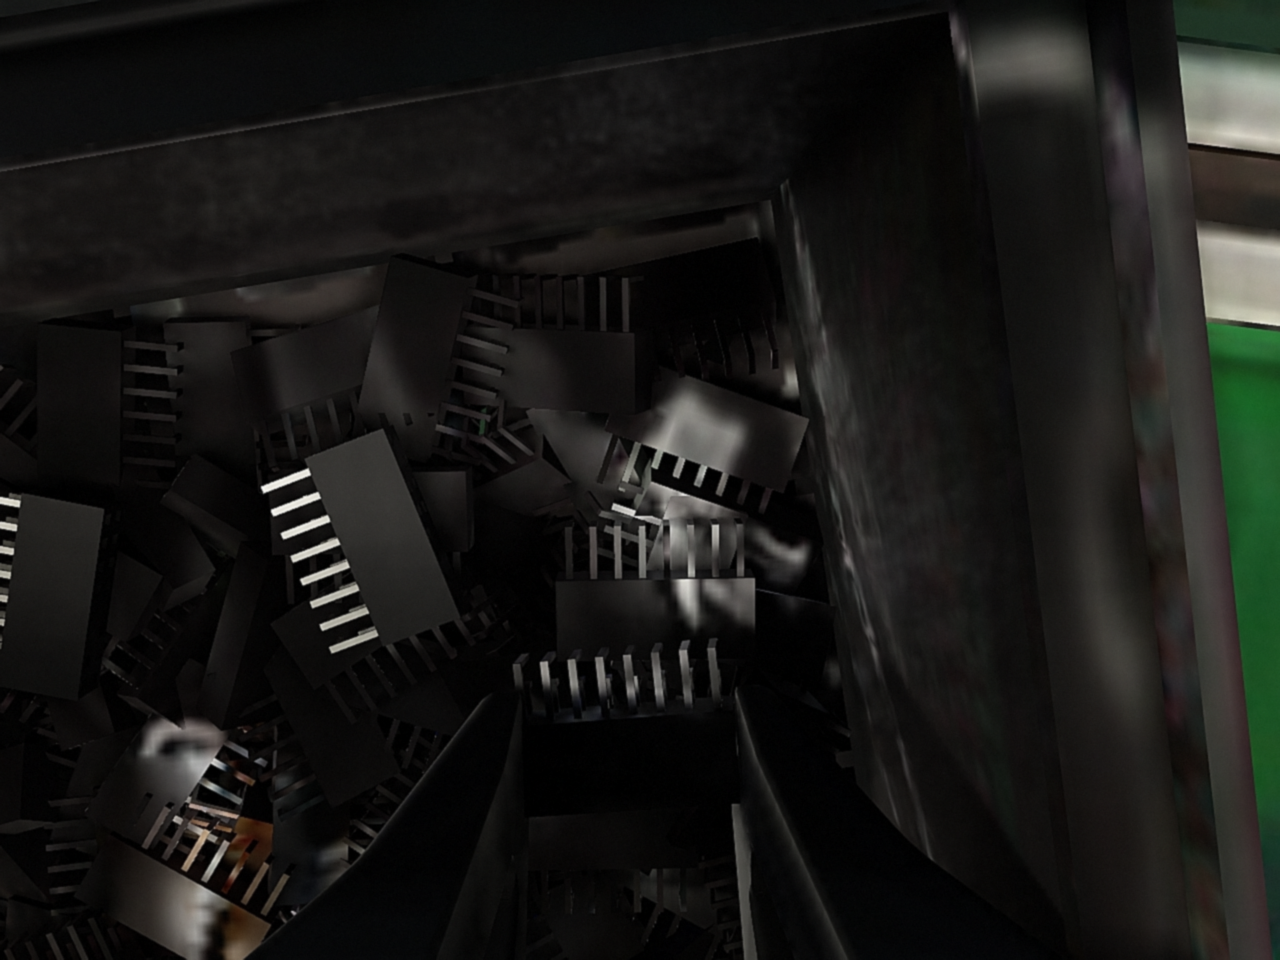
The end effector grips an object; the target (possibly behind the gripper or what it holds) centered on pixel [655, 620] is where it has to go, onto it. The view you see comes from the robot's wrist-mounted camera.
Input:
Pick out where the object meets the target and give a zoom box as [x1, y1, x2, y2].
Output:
[330, 430, 840, 940]
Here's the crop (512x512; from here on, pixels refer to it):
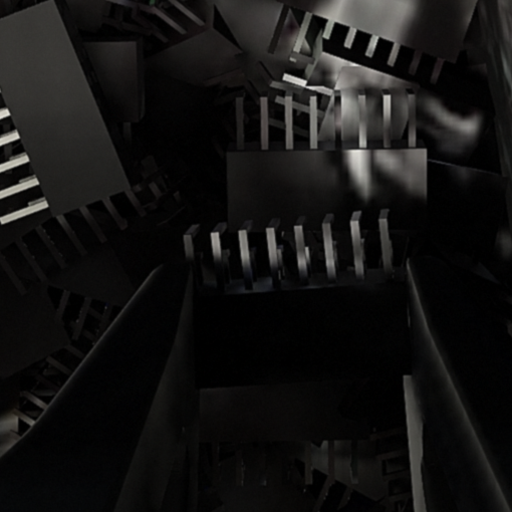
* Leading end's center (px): [297, 290]
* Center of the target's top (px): [327, 190]
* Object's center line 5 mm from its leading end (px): [291, 306]
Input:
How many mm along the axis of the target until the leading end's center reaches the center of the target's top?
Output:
Unclear from nearly end-on: probably 11 to 24 mm. A side view would settle it.
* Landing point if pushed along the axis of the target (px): [299, 249]
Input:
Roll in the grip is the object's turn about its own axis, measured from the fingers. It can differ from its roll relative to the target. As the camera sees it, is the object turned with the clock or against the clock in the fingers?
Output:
against
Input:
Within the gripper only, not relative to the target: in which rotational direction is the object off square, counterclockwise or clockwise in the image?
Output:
Counterclockwise
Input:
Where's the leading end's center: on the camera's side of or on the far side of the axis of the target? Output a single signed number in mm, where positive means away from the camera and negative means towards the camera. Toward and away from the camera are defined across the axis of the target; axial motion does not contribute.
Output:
+6.3
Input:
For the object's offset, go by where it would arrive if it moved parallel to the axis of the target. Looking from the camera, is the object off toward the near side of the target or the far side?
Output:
Far side
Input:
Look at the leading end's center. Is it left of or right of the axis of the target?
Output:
Left
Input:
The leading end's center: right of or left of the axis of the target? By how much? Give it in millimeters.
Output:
2.9 mm left
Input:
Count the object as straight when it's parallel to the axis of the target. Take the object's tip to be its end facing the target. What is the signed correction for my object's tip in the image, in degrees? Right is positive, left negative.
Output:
-6.1°
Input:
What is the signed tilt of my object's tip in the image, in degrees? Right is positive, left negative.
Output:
6.1°
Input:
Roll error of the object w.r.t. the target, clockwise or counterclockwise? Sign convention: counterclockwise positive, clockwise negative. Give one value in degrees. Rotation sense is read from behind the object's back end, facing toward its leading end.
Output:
+5.3
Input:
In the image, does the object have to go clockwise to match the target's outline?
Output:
Yes.
